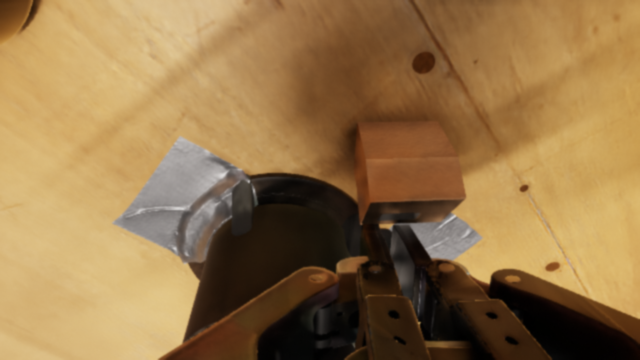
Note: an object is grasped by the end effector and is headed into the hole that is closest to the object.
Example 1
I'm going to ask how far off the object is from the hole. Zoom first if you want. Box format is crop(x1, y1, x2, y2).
crop(330, 160, 440, 270)
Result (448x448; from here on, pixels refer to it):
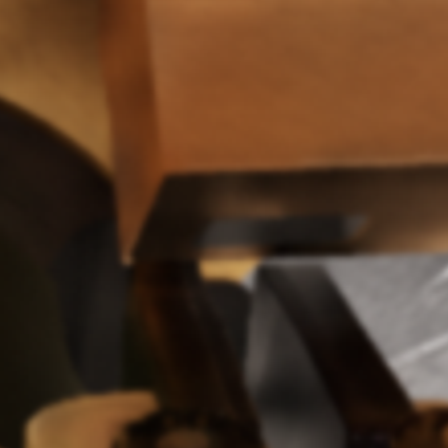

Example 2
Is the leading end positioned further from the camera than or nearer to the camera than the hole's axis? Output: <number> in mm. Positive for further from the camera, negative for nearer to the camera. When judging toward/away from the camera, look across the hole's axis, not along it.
+10

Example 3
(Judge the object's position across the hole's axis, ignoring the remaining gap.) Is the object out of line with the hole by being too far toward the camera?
No

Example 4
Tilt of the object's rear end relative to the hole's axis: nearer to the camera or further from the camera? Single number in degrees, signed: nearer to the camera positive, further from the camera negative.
0

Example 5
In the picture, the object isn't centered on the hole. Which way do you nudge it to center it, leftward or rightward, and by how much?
Rightward, 8 mm

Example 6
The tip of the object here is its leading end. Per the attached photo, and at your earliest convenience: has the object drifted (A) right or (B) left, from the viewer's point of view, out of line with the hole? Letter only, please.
B

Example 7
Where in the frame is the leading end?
(213,280)

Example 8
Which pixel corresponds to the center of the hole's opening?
(282,231)

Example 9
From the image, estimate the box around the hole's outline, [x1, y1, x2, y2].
[197, 214, 371, 246]

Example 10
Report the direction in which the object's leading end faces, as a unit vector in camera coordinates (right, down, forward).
[0.01, -0.93, 0.37]

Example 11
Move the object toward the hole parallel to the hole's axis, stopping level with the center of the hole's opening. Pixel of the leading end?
(211,263)

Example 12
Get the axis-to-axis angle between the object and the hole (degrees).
3
